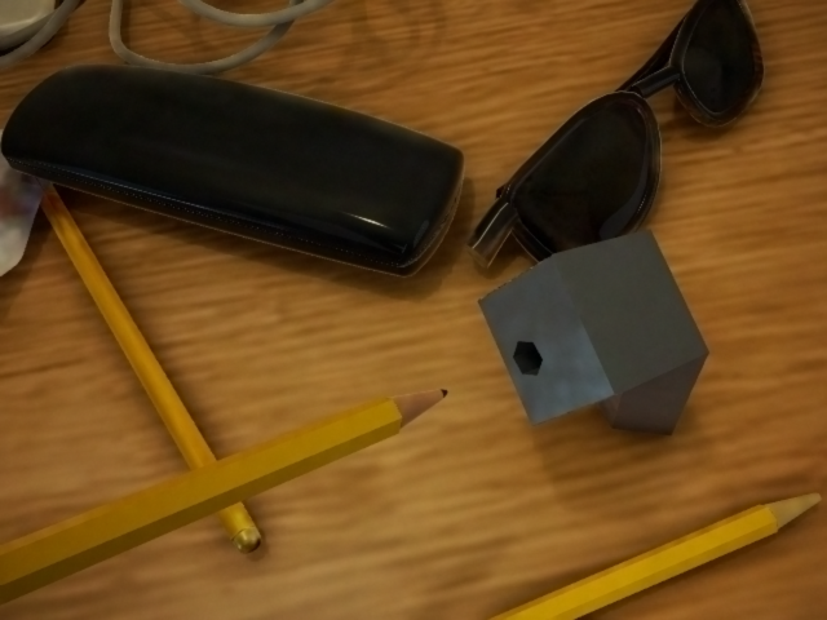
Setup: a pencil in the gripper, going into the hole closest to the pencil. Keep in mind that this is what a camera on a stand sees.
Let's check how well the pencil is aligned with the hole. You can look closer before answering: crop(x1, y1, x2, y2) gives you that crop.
crop(300, 270, 590, 560)
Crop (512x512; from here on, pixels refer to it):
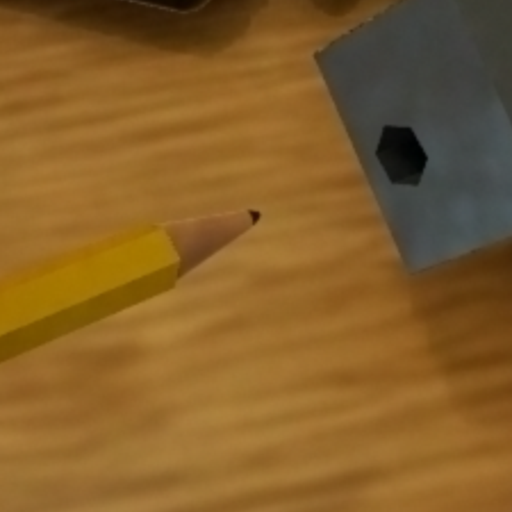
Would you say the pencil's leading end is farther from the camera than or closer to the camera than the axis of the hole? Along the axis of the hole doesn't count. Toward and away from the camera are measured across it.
closer
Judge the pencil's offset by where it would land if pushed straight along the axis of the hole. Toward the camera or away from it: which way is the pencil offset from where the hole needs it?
Toward
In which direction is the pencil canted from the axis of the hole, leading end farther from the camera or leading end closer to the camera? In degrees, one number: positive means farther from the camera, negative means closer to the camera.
-3
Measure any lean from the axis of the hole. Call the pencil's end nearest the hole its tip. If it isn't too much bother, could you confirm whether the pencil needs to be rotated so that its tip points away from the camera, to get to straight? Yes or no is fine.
Yes
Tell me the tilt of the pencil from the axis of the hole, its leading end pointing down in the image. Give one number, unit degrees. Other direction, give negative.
-1
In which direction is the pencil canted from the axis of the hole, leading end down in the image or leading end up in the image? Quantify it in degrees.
up, 1 degree
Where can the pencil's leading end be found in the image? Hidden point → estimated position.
(259, 214)
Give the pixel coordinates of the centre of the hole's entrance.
(401, 155)
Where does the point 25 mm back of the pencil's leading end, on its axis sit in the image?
(76, 289)
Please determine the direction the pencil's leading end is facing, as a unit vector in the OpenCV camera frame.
[0.77, -0.24, 0.59]
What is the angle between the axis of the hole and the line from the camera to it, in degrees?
44 degrees
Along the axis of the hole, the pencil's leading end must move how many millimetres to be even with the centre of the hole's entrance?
25.9 mm
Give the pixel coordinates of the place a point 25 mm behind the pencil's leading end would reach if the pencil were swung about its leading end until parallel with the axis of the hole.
(80, 281)
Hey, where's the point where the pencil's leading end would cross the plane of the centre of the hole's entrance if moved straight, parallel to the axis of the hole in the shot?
(410, 157)
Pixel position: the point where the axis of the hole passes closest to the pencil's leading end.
(249, 212)
